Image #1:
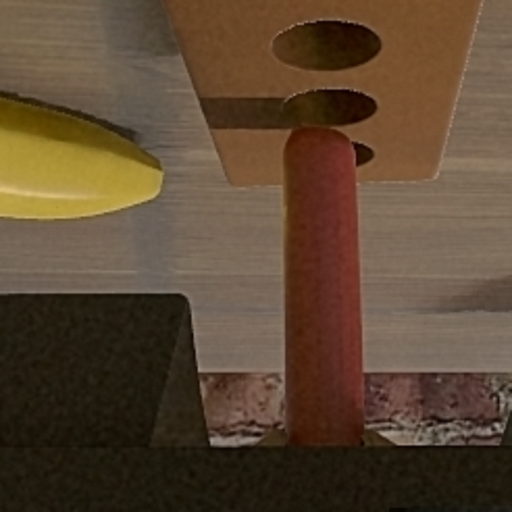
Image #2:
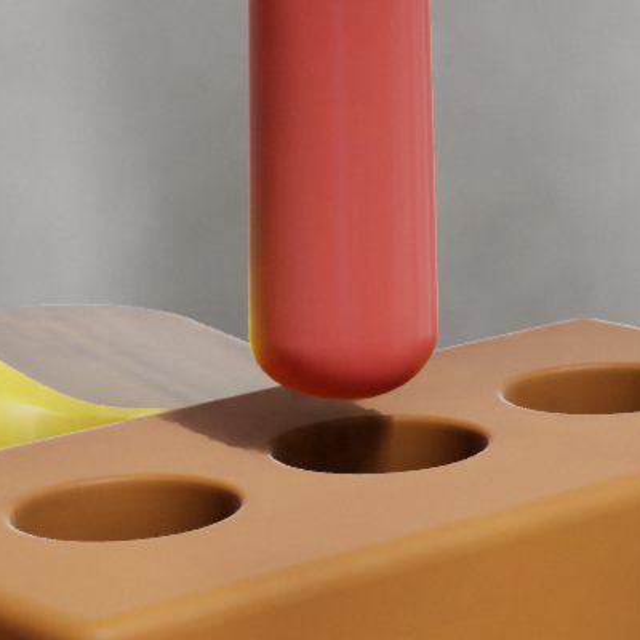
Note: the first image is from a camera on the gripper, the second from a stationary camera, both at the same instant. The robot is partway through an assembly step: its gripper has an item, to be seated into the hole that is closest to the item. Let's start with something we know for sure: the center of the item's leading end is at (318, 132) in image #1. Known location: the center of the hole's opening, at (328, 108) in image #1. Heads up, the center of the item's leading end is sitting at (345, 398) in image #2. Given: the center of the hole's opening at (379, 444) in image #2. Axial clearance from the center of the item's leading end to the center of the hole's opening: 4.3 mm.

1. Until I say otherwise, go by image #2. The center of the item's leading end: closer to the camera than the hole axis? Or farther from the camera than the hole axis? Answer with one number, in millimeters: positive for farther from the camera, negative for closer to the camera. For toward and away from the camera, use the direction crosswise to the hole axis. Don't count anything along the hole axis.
0.9
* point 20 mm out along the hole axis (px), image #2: (369, 229)
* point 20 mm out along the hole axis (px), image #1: (333, 203)
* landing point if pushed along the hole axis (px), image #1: (317, 112)
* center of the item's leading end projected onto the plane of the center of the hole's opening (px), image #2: (347, 443)
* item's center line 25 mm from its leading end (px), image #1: (311, 251)

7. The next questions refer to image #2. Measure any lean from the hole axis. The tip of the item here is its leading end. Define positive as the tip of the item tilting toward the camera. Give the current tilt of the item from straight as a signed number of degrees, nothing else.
6

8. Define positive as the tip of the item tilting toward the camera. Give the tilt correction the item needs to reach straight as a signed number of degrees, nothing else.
-6
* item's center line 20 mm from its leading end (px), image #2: (335, 179)

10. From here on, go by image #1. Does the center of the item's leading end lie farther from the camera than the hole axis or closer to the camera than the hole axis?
farther

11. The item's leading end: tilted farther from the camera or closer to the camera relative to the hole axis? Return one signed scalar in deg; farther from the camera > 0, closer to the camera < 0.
4

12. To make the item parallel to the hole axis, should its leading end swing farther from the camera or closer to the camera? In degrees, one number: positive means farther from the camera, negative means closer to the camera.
-4
